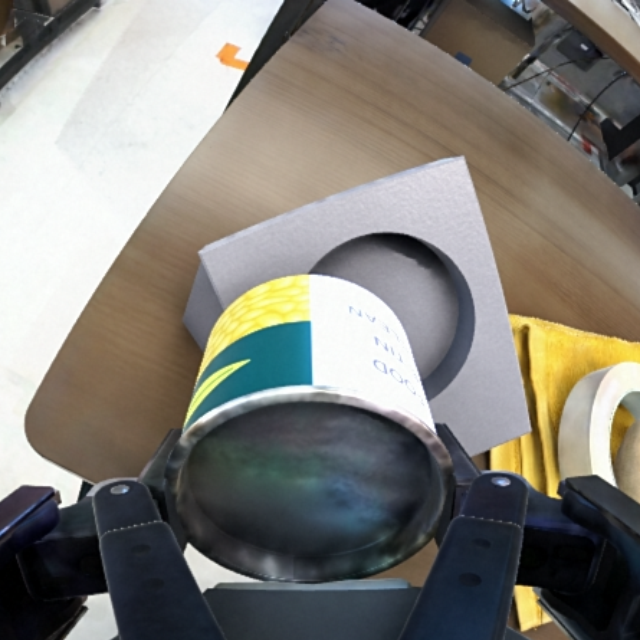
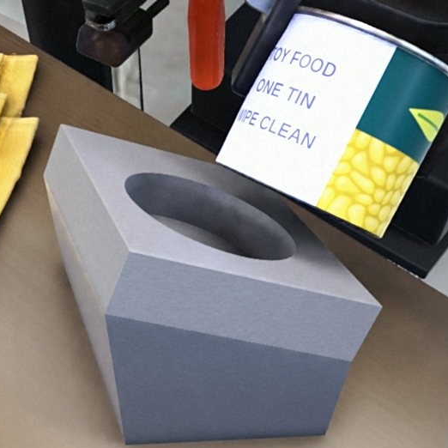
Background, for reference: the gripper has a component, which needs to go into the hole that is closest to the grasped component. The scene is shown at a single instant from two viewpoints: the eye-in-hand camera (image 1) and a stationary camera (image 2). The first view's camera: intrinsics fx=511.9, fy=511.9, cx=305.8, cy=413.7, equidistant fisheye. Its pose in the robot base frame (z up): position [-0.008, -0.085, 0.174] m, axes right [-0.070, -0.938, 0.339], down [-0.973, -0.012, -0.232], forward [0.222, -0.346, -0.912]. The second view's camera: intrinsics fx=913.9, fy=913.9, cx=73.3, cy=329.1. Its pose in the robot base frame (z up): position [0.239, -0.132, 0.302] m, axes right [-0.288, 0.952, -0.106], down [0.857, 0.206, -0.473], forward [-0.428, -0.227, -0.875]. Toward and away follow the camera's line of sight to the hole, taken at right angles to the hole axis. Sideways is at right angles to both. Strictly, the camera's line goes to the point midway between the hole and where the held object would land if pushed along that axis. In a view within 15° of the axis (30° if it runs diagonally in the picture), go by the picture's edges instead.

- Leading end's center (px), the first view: (307, 368)
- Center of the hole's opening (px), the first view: (386, 328)
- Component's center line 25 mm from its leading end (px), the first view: (308, 421)
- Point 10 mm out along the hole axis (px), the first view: (393, 336)
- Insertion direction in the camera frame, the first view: [-0.08, -0.41, 0.91]
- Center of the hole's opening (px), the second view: (210, 214)
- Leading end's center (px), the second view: (296, 200)
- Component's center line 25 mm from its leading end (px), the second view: (329, 134)
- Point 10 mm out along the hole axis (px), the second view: (221, 188)
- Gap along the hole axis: 12.7 mm
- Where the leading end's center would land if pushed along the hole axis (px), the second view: (281, 232)
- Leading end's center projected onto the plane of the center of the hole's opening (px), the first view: (304, 356)
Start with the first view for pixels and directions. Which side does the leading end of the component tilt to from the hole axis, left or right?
Right
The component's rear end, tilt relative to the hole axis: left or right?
Left
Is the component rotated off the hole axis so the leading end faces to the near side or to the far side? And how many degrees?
11° to the near side
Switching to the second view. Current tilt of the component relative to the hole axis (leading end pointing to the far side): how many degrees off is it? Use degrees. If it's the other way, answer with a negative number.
-15
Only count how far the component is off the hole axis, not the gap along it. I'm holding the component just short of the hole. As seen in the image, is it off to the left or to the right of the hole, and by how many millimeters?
To the right, 25.2 mm
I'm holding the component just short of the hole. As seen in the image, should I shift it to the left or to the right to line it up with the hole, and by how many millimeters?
To the left, 25.2 mm
